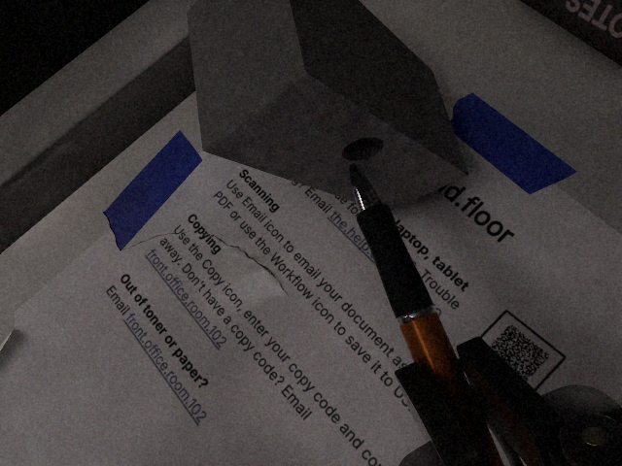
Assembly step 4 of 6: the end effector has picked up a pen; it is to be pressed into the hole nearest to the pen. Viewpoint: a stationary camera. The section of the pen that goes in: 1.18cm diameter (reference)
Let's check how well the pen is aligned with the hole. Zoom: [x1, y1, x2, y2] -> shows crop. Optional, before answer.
[240, 120, 410, 290]
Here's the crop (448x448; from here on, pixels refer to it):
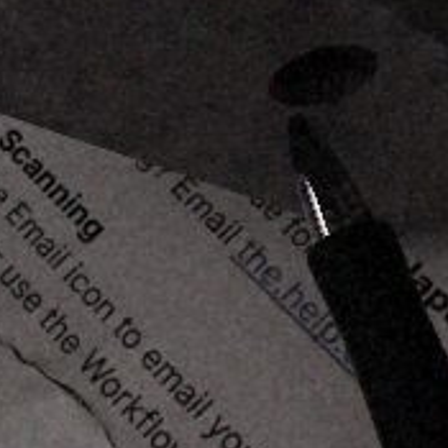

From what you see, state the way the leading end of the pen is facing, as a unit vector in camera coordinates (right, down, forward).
[-0.33, -0.89, 0.31]

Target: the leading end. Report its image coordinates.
(295, 118)

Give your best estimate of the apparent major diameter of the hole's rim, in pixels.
114

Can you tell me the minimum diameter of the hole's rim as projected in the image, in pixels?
55

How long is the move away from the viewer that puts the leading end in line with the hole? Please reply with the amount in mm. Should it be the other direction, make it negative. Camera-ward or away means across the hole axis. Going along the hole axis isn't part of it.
-5

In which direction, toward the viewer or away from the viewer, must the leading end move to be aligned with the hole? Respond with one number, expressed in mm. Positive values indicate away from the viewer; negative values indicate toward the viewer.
-5

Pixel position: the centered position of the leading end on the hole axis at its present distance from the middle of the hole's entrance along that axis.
(327, 92)

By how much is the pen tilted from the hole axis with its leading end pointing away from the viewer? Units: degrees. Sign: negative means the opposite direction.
-2.8

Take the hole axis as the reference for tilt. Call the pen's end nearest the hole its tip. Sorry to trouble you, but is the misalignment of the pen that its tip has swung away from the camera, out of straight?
No

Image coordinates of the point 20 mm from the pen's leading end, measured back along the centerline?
(353, 253)

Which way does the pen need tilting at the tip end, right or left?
Right

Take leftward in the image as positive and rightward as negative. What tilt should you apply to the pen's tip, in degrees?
-8.2°

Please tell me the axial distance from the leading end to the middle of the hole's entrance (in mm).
2

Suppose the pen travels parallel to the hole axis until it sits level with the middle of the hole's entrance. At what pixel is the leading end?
(292, 103)

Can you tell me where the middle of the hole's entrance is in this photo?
(323, 77)
